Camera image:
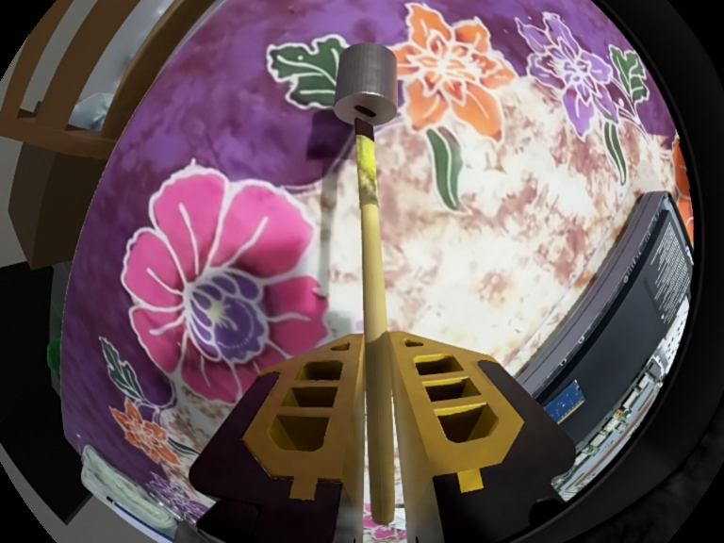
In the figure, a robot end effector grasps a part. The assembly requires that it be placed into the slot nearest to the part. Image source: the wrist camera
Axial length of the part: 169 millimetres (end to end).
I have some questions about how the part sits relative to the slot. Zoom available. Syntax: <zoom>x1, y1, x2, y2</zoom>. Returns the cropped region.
<zoom>300, 70, 430, 200</zoom>
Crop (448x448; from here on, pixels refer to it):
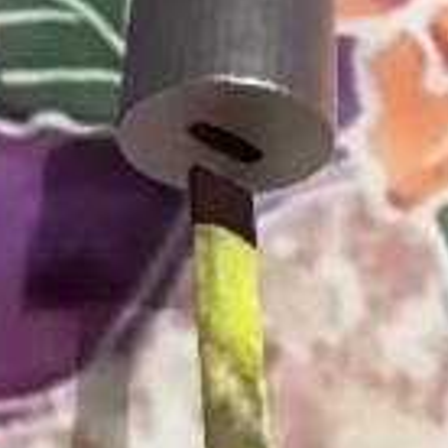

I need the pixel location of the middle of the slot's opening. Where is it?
(225, 143)

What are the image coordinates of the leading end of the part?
(220, 178)

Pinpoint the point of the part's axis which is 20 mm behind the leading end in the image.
(228, 308)

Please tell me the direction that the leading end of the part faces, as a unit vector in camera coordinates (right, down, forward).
[-0.05, -0.99, 0.16]

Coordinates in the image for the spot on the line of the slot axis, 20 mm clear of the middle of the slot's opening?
(217, 287)

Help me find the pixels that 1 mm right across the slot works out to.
8.4

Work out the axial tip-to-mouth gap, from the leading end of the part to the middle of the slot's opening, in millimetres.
1.6 mm

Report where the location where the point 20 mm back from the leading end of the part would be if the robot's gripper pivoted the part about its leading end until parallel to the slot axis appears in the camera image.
(212, 319)

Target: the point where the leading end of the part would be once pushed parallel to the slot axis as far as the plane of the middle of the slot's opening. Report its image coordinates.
(220, 167)

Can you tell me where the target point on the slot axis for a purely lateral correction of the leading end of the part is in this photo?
(225, 153)

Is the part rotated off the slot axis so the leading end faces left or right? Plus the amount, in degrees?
Left, 5°

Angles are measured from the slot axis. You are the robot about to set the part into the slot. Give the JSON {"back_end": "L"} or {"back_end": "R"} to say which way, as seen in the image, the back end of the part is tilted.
{"back_end": "R"}

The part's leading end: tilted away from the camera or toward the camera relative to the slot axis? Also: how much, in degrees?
Away, 8°

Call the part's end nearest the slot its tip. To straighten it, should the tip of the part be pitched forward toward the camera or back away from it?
The tip should be pitched forward toward the camera.

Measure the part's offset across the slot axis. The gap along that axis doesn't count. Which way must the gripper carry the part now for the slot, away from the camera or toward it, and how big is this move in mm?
Toward the camera, 5.9 mm.

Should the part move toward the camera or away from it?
toward

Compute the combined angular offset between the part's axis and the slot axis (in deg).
10°
